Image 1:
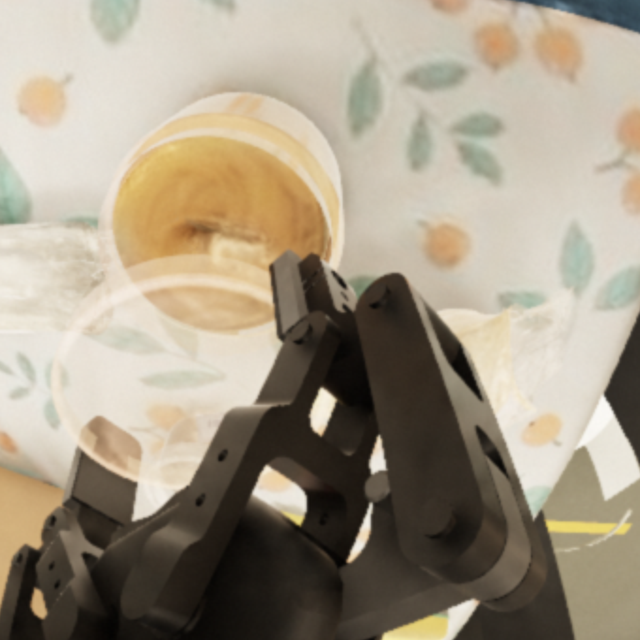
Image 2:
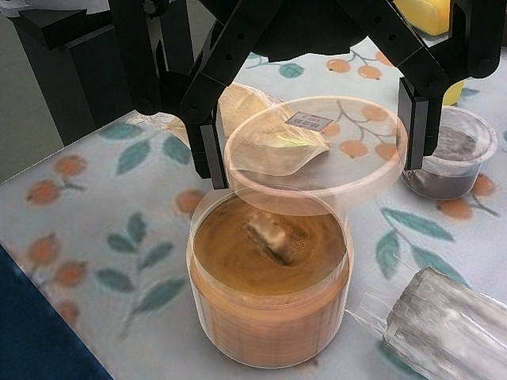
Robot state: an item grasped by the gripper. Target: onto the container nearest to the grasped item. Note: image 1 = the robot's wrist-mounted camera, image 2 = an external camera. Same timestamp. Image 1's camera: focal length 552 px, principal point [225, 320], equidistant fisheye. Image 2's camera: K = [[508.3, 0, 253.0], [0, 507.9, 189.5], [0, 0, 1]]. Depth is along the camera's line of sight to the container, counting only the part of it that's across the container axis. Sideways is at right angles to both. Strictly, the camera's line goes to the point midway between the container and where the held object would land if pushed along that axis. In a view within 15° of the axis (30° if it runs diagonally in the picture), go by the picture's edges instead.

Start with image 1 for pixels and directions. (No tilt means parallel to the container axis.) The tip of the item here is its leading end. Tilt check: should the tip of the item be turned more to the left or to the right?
right
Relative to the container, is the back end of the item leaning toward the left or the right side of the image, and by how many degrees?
Toward the right side, 13 degrees
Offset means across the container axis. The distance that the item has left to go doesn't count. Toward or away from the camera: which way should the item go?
Toward the camera
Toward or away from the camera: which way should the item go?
Toward the camera
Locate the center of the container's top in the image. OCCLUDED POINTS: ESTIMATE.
[215, 239]
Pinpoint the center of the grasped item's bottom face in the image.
[193, 377]
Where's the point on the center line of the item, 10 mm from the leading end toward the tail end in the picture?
[193, 399]
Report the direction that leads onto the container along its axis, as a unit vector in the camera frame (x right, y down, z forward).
[0.17, -0.52, 0.84]
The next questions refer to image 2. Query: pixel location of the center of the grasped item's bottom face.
[313, 157]
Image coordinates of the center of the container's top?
[268, 240]
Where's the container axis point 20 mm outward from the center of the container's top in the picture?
[268, 214]
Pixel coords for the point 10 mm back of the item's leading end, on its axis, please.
[311, 139]
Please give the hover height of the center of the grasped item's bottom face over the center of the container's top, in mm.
35 mm
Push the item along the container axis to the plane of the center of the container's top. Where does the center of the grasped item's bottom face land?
[309, 206]
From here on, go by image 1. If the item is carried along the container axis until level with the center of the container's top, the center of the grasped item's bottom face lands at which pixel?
[215, 318]
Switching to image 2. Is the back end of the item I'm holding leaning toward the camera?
No.
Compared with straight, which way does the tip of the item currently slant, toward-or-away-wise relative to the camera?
Toward the camera
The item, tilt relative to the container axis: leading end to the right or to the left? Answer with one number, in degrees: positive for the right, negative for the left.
9
